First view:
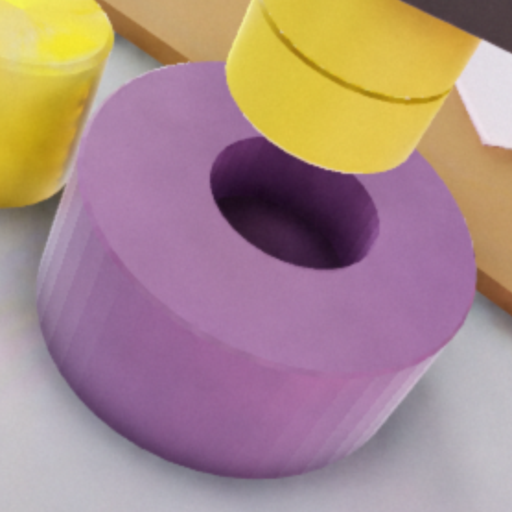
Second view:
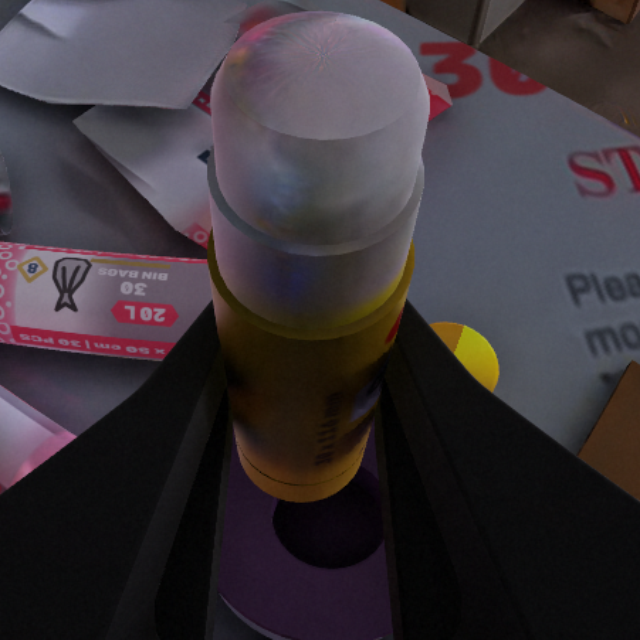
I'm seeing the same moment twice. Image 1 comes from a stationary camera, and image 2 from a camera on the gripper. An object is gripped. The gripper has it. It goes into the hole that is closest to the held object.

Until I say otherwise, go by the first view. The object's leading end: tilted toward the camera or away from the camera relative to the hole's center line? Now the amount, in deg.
1° away

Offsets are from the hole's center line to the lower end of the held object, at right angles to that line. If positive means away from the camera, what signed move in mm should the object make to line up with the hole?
+10.5 mm

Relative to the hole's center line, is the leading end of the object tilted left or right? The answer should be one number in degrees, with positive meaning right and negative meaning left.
0

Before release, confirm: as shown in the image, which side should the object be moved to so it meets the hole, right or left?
Right
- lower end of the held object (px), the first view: (322, 104)
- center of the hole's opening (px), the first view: (298, 199)
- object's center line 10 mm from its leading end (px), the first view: (354, 42)
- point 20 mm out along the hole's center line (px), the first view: (352, 102)
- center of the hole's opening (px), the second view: (331, 512)
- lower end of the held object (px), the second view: (300, 444)
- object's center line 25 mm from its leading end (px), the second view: (303, 394)
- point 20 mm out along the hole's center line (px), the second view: (337, 489)
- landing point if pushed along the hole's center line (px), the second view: (297, 478)
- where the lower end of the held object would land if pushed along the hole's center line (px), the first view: (254, 232)
